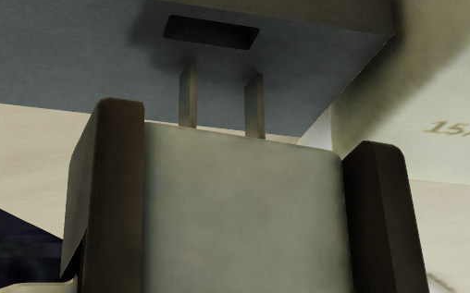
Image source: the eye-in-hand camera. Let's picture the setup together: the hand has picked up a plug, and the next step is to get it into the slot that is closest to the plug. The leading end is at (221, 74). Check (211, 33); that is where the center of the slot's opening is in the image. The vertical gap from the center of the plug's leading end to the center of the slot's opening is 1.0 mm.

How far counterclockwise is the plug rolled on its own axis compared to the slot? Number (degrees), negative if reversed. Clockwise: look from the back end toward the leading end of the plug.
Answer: -8
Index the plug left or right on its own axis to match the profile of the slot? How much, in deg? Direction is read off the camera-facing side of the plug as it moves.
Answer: left, 8°
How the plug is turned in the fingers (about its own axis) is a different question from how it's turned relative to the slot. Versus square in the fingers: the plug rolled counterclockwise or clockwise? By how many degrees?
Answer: clockwise, 2°
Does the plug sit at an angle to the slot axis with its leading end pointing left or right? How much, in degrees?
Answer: left, 1°
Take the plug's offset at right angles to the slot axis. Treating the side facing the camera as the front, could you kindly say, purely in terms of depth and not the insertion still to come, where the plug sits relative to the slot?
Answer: Behind it
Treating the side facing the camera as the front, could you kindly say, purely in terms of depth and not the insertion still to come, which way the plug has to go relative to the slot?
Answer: Toward the front
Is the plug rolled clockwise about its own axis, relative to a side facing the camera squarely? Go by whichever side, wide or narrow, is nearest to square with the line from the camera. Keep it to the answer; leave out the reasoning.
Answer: yes
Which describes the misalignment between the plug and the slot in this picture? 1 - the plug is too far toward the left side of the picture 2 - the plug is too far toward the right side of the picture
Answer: 2
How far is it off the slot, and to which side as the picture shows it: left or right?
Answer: 1.9 mm to the right
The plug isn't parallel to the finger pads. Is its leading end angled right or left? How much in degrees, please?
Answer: left, 1°
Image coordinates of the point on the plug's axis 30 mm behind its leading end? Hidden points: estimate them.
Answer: (222, 239)
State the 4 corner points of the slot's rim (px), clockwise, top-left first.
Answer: (170, 14), (261, 28), (248, 50), (161, 37)
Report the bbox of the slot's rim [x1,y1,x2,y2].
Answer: [161, 14, 261, 50]
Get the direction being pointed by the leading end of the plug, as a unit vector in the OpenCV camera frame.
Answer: [-0.03, -0.88, 0.48]
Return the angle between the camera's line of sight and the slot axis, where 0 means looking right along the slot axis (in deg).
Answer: 58°
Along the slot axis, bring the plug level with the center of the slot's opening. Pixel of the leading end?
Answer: (221, 69)
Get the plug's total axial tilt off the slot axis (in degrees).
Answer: 1°
